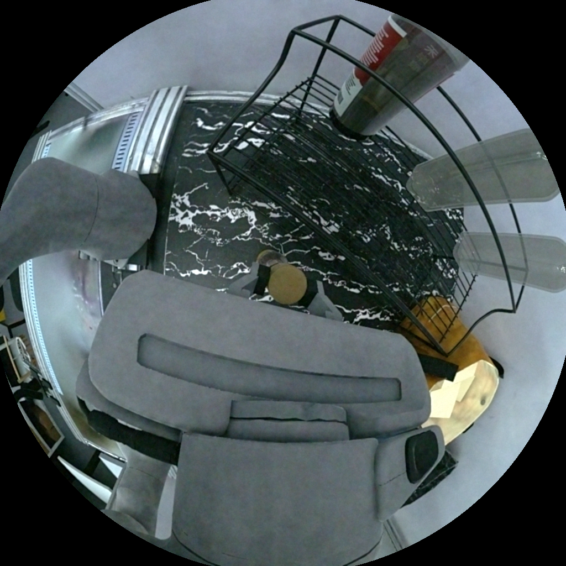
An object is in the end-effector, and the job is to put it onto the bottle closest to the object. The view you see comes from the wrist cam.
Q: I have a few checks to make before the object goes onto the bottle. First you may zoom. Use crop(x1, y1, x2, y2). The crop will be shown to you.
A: crop(230, 230, 330, 330)
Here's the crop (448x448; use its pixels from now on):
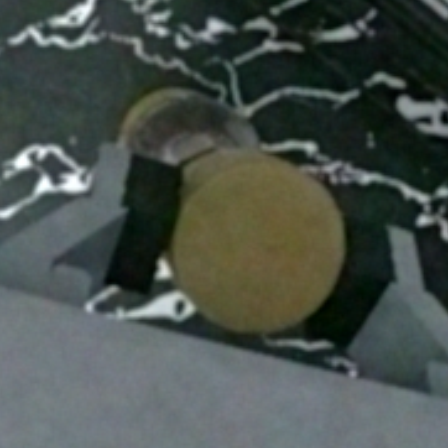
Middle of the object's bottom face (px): (233, 226)
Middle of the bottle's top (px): (211, 195)
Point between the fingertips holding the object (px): (247, 210)
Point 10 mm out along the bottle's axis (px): (216, 202)
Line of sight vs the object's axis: 12.7°
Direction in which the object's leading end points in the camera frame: [-0.17, -0.15, 0.97]
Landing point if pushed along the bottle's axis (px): (219, 205)

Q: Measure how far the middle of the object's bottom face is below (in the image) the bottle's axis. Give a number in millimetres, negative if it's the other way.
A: 2.3

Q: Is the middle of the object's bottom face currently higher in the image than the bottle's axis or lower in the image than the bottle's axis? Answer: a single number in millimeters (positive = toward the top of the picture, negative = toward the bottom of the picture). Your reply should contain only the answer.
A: -2.3

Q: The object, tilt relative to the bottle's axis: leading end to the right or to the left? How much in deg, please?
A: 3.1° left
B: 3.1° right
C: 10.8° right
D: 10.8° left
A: A

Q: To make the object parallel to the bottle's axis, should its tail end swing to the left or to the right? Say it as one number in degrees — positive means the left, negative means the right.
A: 3.1

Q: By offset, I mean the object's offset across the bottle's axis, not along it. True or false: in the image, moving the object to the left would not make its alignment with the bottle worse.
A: True

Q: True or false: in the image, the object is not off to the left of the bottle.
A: True
